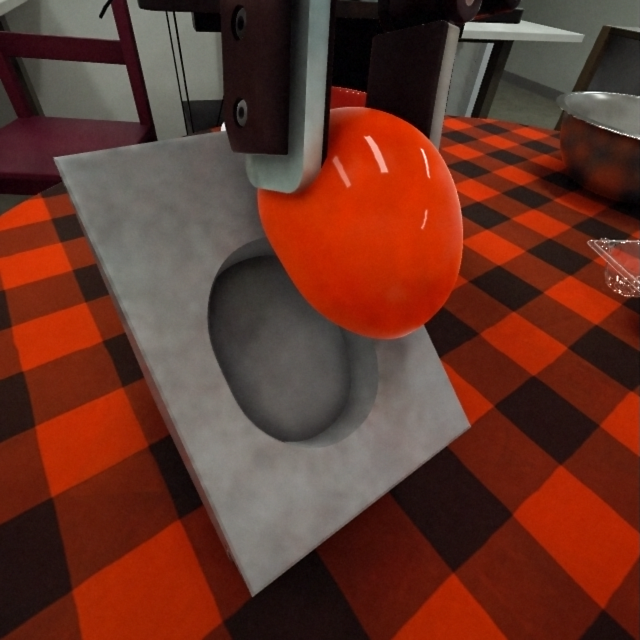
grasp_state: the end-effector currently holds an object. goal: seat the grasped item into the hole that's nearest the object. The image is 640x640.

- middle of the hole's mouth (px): (298, 339)
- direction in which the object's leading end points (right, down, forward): [-0.37, 0.34, 0.86]
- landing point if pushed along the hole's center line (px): (323, 257)
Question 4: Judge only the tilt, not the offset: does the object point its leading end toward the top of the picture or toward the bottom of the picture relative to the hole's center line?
down
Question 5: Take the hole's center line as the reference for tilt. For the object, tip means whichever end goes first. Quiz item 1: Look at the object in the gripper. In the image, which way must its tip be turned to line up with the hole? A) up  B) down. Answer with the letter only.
A
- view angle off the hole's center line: 22.3°
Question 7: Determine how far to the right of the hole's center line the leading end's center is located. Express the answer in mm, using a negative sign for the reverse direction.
+7.6
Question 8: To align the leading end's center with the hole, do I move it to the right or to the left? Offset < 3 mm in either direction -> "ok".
left
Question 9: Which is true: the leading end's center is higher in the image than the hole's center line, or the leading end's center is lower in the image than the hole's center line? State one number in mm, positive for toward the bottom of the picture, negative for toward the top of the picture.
-25.8
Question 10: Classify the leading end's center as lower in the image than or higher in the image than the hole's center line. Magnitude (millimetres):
25.8 mm higher
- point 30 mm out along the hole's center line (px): (348, 318)
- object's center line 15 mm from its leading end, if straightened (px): (379, 210)
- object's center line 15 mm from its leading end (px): (377, 201)
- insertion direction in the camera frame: [-0.40, 0.19, 0.90]
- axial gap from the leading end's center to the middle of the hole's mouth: 16.8 mm
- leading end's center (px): (348, 236)
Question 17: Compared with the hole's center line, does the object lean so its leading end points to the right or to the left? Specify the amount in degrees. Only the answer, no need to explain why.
1.4° right
